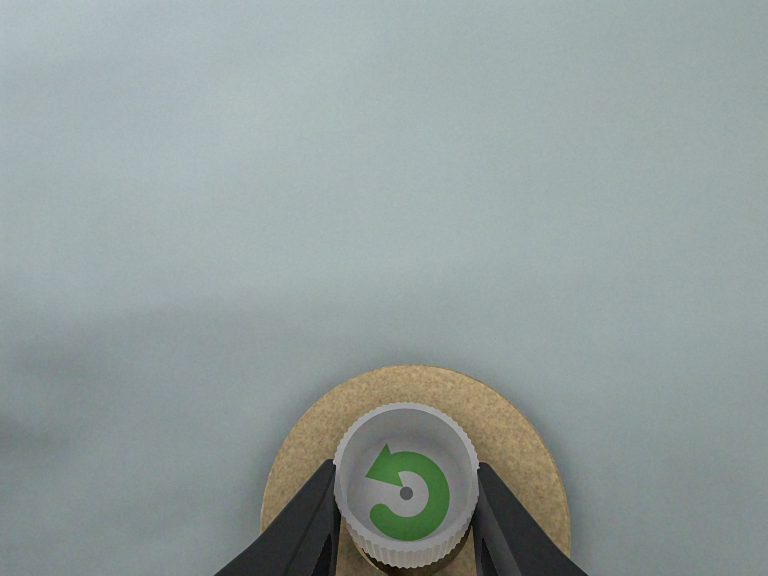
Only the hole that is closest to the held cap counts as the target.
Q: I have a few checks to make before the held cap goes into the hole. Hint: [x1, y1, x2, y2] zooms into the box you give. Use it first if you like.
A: [310, 366, 520, 576]
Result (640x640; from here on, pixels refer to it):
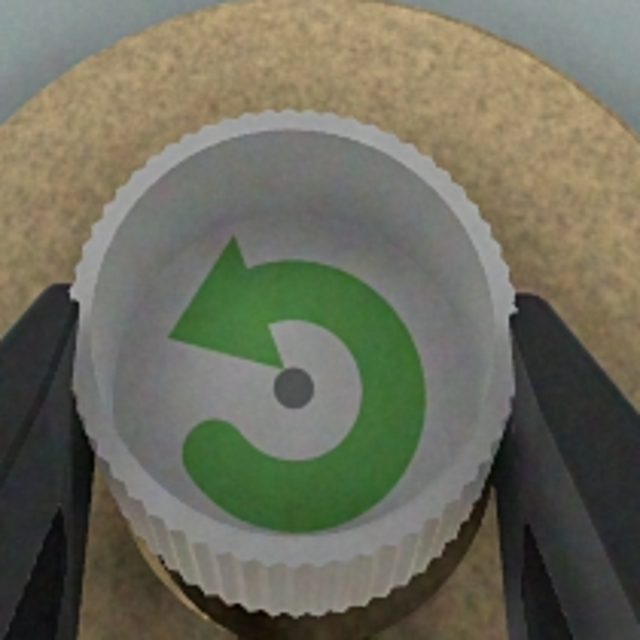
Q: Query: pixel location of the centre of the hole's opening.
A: (299, 420)
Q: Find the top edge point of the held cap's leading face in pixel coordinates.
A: (288, 208)
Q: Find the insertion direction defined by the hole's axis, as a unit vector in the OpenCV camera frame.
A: [0.13, 0.56, 0.81]
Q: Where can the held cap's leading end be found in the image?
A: (293, 396)
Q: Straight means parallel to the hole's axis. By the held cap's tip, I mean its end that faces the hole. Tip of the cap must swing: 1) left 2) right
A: 2
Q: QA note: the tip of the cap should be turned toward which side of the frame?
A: Right
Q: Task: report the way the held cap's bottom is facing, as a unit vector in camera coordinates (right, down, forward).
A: [0.04, 0.67, 0.74]
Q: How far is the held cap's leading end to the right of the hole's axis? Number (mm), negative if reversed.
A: 0.3
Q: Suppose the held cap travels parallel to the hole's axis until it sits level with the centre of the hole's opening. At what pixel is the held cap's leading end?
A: (303, 416)
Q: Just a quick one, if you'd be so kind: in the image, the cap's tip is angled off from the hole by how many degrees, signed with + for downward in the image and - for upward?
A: +7°
